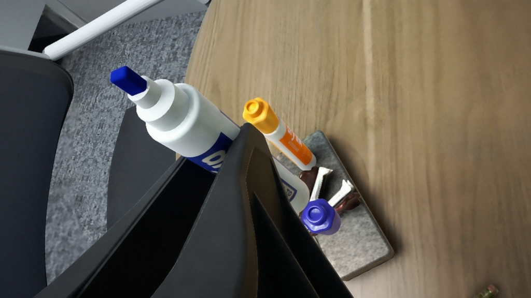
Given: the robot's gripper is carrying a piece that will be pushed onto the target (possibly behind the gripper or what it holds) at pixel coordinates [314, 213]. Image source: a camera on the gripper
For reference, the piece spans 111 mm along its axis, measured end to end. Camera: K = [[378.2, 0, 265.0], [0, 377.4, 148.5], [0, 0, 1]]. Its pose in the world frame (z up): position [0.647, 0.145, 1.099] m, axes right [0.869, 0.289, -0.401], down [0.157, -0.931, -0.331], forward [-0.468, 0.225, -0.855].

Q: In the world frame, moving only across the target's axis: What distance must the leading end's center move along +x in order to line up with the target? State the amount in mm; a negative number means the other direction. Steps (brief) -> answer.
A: Move right ≈ 1.2 mm, along [0.95, 0.32, 0.00]
Move toward the bottom of the picture ≈ 2.1 mm, along [0.32, -0.95, 0.00]
x: 1.2 × 0.95 + 2.1 × 0.32 = 1.8 mm
Final answer: +1.8
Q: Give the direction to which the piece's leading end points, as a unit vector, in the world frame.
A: [0.02, -0.02, -1.00]
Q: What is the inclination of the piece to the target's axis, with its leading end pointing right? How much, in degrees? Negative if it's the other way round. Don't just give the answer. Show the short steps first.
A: Leading end at (291, 196)
50 mm back along its center line: (243, 161)
If it were straight, that would be at (244, 165)
The difference has a component of 1.2 px left
At about 2.53 px/mm, that's 1.2 / 2.53 = 0.5 mm
Its back end leans asin(0.5 / 50) = 1° that way, so its leading end points right
Final answer: +1
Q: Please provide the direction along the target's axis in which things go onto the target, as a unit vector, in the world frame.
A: [0.00, 0.00, -1.00]
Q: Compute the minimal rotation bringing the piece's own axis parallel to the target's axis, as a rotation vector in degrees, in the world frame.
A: [1, 1, 0]
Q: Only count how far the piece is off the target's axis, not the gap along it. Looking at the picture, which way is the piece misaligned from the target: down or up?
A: Up
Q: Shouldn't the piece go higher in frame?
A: No
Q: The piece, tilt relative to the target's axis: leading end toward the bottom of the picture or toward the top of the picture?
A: Down
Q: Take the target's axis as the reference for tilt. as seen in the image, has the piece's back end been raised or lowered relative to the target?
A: it's been raised.
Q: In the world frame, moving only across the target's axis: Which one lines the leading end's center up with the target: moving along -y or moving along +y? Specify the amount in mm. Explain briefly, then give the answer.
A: Move right ≈ 1.2 mm, along [0.95, 0.32, 0.00]
Move toward the bottom of the picture ≈ 2.1 mm, along [0.32, -0.95, 0.00]
y: 1.2 × 0.32 + 2.1 × -0.95 = -1.6 mm
Final answer: -y, 1.6 mm
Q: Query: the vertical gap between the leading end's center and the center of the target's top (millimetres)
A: 32.0 mm
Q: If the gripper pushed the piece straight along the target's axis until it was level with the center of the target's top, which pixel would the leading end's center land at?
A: (312, 209)
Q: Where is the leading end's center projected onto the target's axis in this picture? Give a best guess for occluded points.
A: (294, 200)
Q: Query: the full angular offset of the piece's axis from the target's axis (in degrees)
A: 2°
